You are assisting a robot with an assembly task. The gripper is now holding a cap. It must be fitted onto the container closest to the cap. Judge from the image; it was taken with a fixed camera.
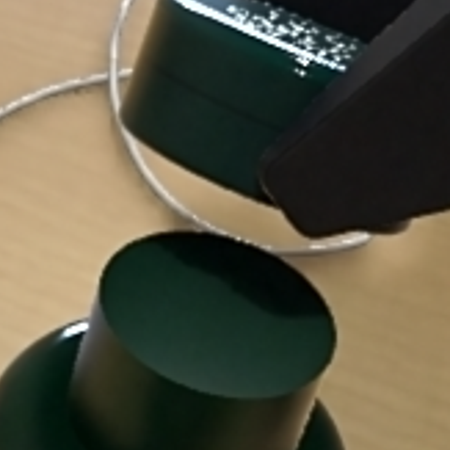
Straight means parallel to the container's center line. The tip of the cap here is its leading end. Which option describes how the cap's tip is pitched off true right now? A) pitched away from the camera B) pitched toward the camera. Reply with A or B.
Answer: B
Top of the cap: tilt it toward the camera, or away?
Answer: Toward
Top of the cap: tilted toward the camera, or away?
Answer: Away
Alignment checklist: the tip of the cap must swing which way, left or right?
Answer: right
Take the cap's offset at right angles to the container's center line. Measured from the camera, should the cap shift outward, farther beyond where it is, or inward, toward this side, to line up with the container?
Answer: Inward
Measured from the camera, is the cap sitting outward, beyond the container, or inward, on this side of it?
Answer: Outward
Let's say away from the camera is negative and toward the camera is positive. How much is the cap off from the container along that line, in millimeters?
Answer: -12 mm
